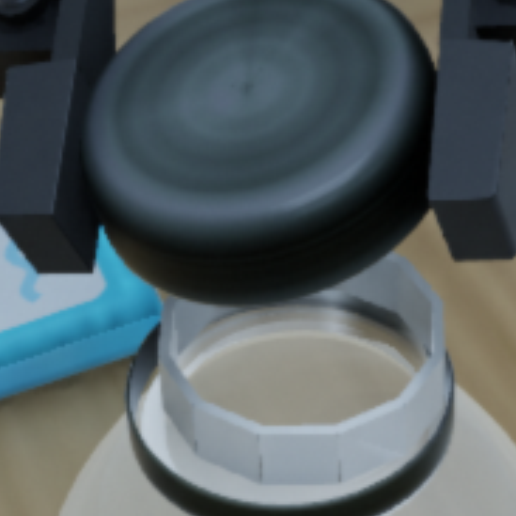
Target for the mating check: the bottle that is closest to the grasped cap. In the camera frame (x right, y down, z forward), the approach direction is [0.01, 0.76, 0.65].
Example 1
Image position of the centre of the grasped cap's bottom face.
(276, 166)
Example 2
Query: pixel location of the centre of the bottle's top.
(300, 328)
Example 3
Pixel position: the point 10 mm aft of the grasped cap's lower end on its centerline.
(253, 106)
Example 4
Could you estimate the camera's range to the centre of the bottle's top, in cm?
29.4 cm
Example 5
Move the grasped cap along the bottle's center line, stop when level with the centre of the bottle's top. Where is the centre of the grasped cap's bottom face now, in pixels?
(284, 338)
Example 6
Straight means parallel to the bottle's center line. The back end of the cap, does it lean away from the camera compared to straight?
No
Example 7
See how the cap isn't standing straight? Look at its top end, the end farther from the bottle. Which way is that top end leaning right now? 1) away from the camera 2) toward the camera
2
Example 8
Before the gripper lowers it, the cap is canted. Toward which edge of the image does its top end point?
Left
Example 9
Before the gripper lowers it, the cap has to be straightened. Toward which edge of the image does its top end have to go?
Right
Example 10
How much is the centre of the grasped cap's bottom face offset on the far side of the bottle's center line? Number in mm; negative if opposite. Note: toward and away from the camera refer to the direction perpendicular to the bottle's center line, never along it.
-1.6
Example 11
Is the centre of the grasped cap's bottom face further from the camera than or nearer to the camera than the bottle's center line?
nearer
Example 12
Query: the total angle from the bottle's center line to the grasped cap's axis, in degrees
14°
